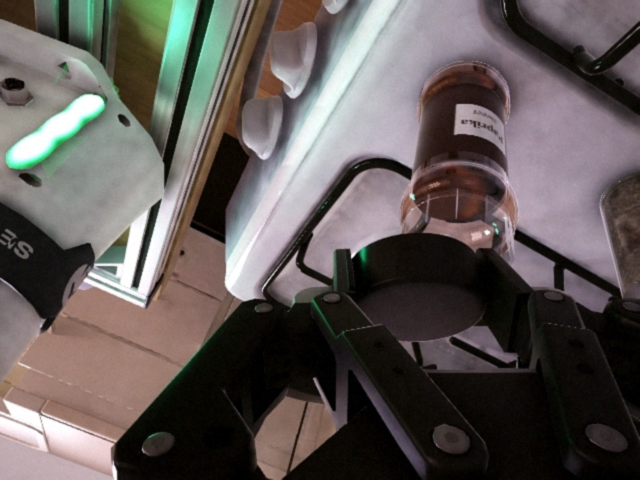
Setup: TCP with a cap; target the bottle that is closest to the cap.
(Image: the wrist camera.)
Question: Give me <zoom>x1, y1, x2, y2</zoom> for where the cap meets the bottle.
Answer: <zoom>290, 140, 590, 440</zoom>
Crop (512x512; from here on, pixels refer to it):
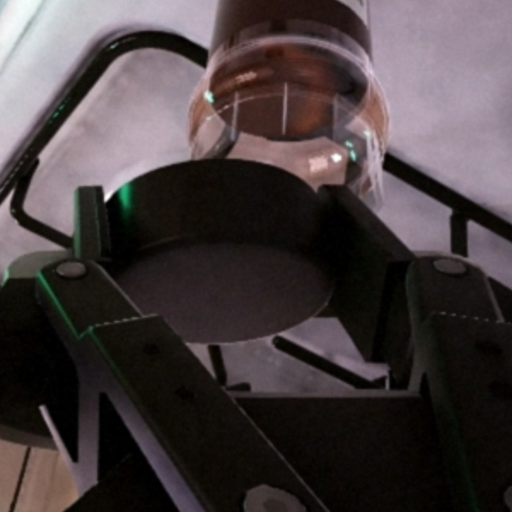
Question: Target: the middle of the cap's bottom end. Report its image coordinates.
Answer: [207, 224]
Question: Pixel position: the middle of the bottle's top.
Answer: [280, 198]
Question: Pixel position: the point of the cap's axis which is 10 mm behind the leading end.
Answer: [211, 262]
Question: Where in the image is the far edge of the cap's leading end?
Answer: [204, 277]
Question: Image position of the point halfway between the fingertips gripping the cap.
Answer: [204, 220]
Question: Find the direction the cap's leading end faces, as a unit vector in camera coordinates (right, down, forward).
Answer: [0.04, -0.80, 0.60]
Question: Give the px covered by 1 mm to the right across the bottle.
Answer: 4.5
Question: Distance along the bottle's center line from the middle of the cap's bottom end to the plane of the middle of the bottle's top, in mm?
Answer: 11 mm
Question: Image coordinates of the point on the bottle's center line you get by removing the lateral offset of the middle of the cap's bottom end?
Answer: [278, 234]
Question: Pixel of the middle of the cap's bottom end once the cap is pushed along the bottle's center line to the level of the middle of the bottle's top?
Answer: [212, 189]
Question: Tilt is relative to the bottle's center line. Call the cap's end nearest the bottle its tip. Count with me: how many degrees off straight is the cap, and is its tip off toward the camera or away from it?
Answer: 6 degrees, toward the camera.
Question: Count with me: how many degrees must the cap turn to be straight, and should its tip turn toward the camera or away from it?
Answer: 6 degrees, away from the camera.
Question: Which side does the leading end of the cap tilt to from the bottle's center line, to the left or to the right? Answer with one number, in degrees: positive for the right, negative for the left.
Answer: -10
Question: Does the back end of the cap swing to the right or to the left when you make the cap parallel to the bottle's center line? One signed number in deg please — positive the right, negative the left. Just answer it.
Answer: -10
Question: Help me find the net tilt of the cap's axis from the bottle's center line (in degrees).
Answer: 12
